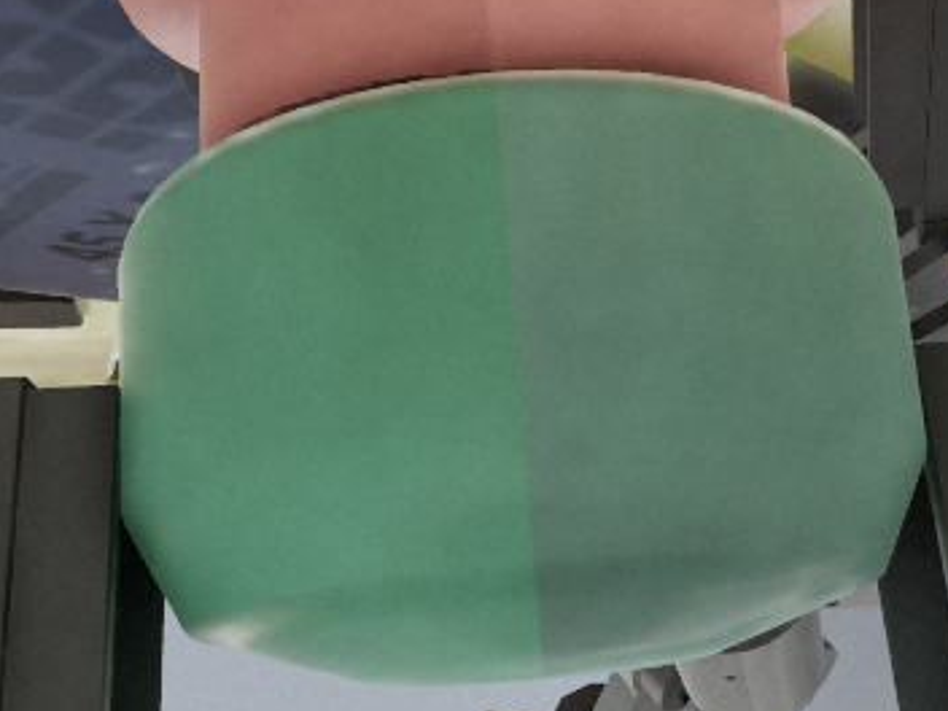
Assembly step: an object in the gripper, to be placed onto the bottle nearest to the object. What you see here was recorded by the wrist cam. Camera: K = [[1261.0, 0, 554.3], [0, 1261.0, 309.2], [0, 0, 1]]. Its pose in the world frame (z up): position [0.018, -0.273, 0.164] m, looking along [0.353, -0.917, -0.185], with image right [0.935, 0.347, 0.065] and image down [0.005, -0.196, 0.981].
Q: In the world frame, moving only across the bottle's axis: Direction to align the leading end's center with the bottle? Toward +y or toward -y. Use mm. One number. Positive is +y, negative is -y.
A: +2.6
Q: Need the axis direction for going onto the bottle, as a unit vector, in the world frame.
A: [0.00, 0.00, -1.00]
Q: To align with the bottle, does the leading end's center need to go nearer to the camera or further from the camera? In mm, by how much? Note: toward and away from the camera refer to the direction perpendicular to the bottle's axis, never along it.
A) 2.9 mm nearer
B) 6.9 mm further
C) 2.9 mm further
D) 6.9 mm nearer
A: A
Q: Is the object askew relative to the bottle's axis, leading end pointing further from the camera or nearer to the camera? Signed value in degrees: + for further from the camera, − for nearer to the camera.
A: +10.0
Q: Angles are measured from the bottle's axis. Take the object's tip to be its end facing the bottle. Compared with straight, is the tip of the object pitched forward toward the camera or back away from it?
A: The tip is pitched back away from the camera.
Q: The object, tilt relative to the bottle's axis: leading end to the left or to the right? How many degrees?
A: Left, 1.0°
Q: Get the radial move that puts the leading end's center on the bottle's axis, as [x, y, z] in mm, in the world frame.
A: [-1.4, 2.6, 0.0]
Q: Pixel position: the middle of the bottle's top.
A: (500, 169)
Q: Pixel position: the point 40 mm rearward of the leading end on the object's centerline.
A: (543, 667)
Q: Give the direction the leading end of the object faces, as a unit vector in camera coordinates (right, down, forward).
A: [-0.08, -0.93, 0.35]
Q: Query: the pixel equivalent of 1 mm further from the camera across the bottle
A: 3.0
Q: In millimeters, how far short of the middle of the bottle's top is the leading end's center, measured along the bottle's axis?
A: 8.0 mm
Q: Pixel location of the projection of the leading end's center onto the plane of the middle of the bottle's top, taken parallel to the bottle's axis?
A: (505, 177)
